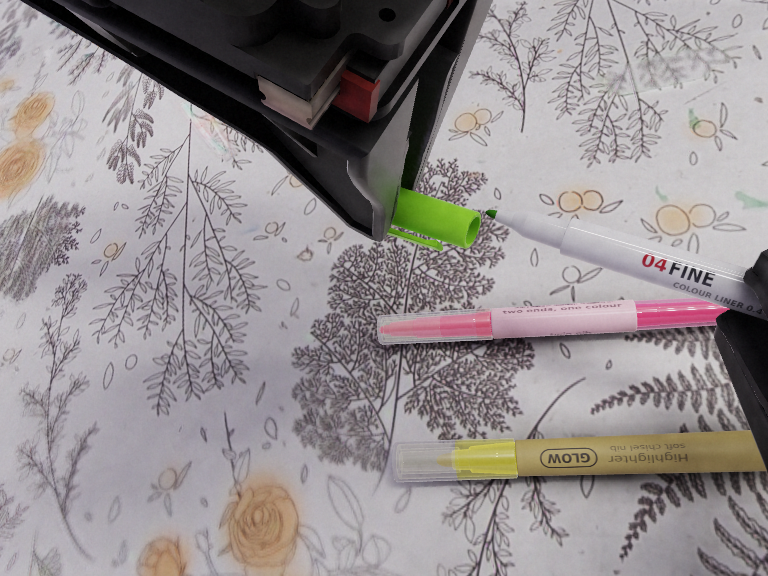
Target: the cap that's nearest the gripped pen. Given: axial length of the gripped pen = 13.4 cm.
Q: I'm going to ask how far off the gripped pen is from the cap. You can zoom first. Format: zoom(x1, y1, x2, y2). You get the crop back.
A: zoom(400, 130, 580, 310)
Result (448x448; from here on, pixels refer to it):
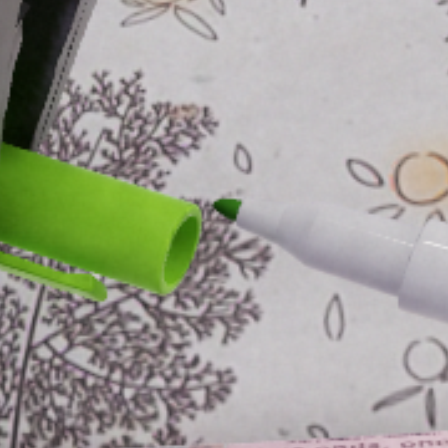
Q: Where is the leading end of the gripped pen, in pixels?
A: [213, 203]
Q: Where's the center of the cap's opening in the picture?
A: [180, 250]
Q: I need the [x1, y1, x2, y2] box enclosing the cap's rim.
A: [164, 215, 196, 285]
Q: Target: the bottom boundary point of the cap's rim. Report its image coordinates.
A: [168, 285]
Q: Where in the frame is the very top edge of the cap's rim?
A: [192, 215]
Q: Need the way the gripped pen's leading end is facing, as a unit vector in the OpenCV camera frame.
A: [-0.85, -0.33, 0.40]
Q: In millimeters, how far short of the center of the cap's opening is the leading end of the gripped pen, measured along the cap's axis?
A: 2 mm
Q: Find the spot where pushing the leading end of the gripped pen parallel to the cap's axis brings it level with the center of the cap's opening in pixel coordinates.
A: [197, 198]
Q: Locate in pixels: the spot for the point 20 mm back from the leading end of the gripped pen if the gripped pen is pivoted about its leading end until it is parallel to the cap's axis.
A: [382, 256]
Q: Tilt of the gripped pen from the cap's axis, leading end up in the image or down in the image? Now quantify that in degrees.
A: 0 degrees
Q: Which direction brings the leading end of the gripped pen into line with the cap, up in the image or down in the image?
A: down
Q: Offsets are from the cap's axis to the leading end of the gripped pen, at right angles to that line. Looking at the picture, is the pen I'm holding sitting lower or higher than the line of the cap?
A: higher
